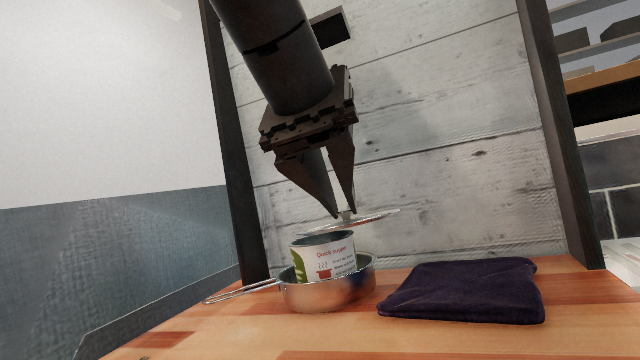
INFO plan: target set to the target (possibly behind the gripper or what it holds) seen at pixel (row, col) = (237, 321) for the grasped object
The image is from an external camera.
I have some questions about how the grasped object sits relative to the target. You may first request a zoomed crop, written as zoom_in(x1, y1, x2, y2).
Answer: zoom_in(200, 90, 470, 360)
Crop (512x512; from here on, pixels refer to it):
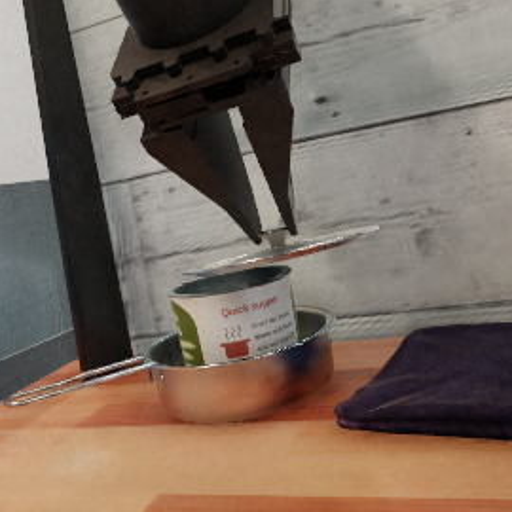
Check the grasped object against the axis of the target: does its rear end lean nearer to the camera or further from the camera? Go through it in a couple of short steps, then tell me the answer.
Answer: If it were straight, the grasped object would be seen about 82° from end-on
It's seen about 87° from end-on
Its rear end leans 87 - 82 = 5° further from the camera, so its lower end points nearer to the camera
So: Further
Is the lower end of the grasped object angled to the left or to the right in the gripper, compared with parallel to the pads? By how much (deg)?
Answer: 0 deg
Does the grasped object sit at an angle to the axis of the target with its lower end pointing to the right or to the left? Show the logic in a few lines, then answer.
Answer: Lower end at (281, 256)
10 mm back along its center line: (276, 236)
If it were straight, that would be at (277, 236)
The difference has a component of 0.9 px to the left
At about 2.09 px/mm, that's 0.9 / 2.09 = 0.4 mm
Its rear end leans asin(0.4 / 10) = 2° that way, so its lower end points to the right
So: Right
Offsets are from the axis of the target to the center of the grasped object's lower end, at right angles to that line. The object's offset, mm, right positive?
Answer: 26.4 mm
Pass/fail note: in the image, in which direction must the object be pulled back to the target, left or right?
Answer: Left
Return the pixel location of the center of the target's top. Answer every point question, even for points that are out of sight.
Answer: (231, 279)
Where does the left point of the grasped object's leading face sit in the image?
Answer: (196, 277)
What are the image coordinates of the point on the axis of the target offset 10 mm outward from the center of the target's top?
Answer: (227, 259)
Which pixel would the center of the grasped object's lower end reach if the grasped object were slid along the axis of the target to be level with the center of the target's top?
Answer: (284, 274)
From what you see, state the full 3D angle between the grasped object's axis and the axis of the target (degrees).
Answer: 6
